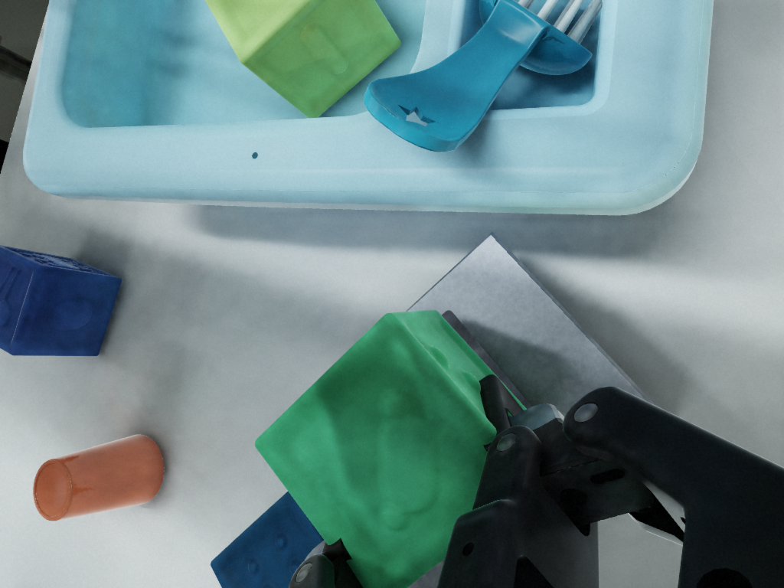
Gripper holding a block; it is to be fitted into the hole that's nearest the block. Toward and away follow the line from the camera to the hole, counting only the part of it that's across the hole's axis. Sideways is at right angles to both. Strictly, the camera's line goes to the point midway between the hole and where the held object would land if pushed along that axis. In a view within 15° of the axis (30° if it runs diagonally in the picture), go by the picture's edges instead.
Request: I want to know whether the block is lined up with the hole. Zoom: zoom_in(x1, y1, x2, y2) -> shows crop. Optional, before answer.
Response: zoom_in(310, 228, 670, 588)
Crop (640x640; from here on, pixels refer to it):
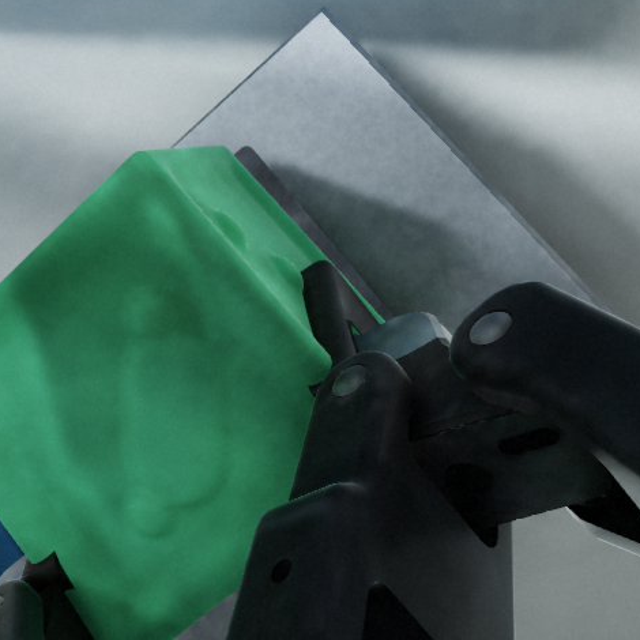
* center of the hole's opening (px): (231, 329)
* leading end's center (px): (215, 334)
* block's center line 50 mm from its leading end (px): (135, 411)
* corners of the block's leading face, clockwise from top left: (37, 315), (222, 140), (417, 355), (207, 527)
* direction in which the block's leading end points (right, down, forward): [0.30, 0.01, 0.95]
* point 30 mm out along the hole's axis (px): (180, 346)
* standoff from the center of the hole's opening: 9 mm
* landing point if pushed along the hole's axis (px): (228, 329)
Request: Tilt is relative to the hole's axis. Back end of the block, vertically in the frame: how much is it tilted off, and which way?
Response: 8°, down
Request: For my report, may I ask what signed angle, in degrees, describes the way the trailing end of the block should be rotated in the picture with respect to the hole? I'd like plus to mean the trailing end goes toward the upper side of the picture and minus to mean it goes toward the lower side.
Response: +8°
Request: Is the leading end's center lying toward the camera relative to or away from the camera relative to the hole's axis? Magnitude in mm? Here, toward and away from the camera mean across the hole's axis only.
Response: away, 1 mm
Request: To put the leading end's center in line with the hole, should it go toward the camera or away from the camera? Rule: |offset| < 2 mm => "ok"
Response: ok
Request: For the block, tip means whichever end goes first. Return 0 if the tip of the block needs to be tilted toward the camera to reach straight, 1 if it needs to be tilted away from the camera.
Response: 0
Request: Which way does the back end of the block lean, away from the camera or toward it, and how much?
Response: Toward the camera, 3 degrees.
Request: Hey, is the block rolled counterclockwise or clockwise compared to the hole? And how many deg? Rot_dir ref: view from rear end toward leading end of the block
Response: counterclockwise, 1 degree
